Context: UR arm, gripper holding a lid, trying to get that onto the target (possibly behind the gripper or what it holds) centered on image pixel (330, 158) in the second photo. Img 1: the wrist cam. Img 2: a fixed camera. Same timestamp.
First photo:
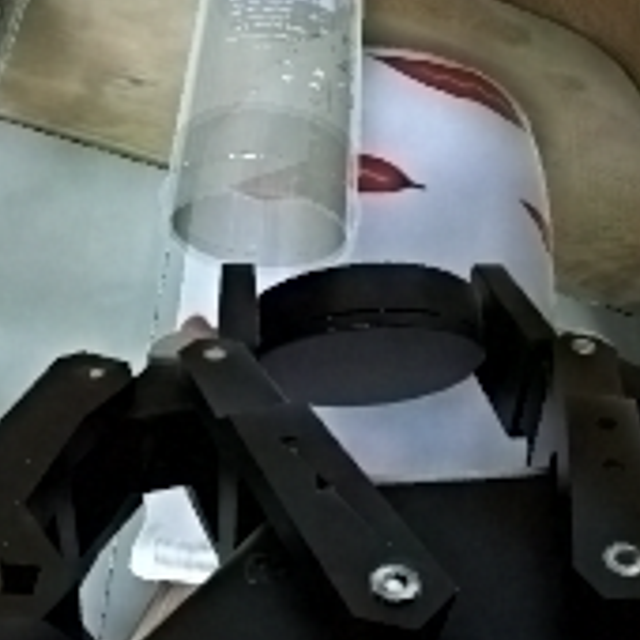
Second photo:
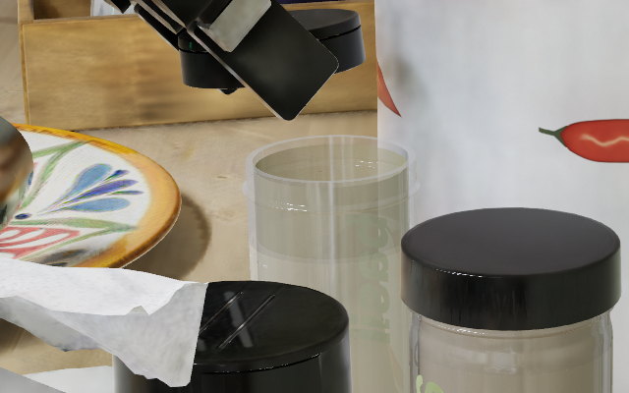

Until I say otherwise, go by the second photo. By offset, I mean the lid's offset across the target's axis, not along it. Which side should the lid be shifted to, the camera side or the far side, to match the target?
The camera side, 21 mm.
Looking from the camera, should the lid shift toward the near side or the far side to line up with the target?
Near side
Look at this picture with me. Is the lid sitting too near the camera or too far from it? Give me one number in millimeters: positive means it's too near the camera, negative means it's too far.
-21 mm
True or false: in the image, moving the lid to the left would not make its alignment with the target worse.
False
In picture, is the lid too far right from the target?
No
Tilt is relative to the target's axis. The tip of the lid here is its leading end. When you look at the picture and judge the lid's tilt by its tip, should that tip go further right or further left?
The tip should go further left.
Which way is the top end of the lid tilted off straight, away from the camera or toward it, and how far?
Away from the camera, 5.2 degrees
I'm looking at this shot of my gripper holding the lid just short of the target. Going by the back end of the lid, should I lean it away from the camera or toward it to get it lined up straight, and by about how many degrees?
Toward the camera, 5.2°
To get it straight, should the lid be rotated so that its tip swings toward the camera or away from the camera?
Away from the camera
